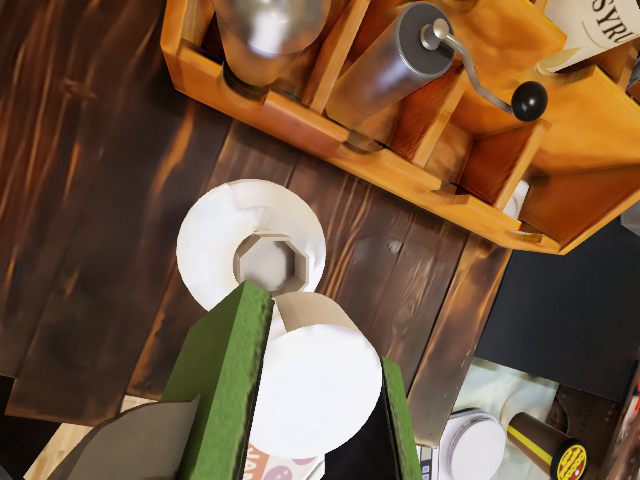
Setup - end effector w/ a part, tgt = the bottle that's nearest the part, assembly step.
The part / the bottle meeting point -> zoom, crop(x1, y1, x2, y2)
crop(150, 150, 420, 420)
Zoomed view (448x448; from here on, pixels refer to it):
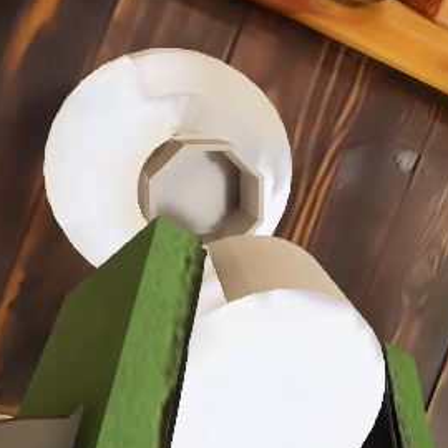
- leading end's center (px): [242, 328]
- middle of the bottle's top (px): [208, 201]
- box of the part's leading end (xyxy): [139, 234, 334, 415]
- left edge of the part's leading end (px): [138, 341]
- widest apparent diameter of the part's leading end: 205 px
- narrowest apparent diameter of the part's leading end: 171 px
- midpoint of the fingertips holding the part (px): [253, 326]
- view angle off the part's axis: 34 degrees
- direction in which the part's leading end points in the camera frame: [-0.28, -0.22, 0.93]
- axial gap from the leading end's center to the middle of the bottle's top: 31.4 mm
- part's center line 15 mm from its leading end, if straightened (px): [269, 373]
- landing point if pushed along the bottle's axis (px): [206, 269]
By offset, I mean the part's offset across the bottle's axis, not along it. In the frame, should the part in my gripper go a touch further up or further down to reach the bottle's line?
up
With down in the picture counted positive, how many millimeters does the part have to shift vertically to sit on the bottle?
-15.2 mm
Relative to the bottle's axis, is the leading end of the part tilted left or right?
right
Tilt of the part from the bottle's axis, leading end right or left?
right
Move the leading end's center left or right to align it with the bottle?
right
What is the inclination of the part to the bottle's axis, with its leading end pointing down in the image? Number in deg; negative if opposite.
-8
